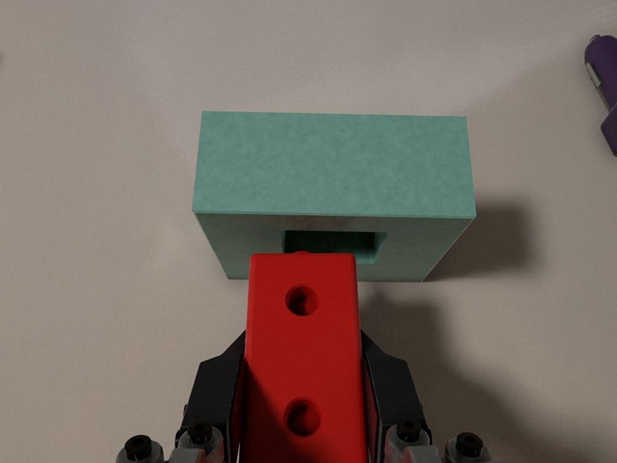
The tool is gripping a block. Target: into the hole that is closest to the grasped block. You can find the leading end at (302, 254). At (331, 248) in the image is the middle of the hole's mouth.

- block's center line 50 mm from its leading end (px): (303, 393)
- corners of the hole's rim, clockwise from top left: (280, 230), (388, 232), (374, 263), (283, 262)
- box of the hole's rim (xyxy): [280, 230, 388, 263]
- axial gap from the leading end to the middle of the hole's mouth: 3.6 mm
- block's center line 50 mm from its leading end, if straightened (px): (299, 397)
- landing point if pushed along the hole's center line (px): (302, 245)
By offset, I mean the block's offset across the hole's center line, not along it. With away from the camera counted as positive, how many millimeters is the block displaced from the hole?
-3.4 mm
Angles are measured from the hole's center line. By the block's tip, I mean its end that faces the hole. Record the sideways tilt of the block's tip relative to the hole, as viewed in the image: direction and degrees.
Left, 2°
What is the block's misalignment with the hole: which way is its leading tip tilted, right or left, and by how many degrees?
Left, 2 degrees
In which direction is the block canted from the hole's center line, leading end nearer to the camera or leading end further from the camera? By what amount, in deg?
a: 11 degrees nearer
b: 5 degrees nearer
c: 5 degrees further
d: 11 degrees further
d
